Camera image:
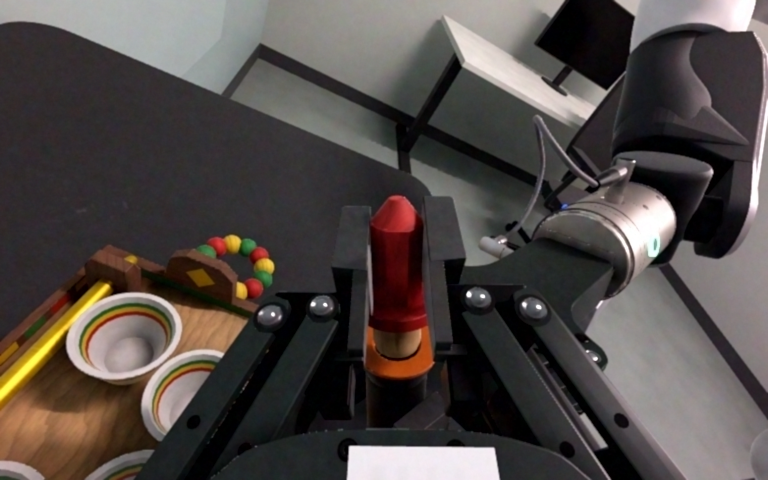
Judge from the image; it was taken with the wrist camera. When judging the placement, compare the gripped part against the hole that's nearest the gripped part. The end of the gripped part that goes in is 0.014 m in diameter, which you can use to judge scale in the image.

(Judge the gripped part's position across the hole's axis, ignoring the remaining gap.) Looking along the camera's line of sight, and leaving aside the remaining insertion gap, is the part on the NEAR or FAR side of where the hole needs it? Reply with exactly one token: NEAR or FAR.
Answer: NEAR
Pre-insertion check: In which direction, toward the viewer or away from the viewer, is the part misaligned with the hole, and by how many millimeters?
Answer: Toward the viewer, 8 mm
